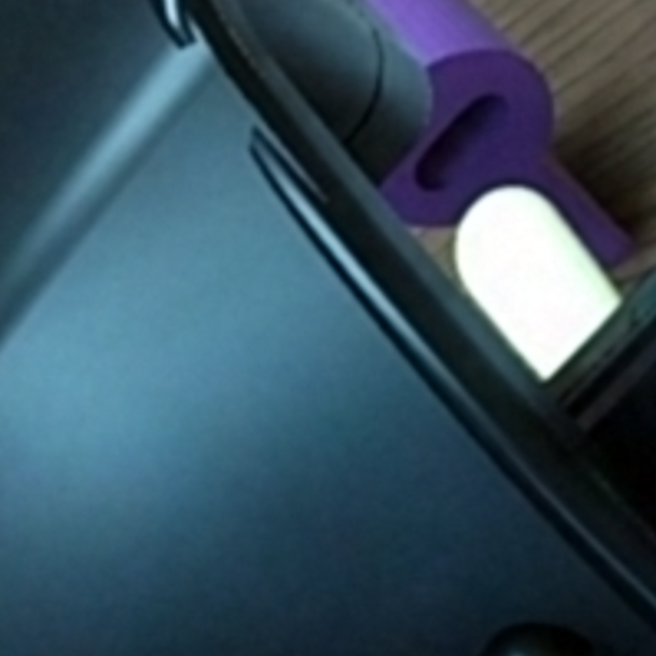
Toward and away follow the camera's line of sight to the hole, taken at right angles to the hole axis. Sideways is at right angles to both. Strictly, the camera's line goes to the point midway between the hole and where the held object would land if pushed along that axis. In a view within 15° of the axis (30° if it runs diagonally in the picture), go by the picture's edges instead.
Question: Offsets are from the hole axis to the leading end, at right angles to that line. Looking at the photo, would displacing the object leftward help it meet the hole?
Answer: No
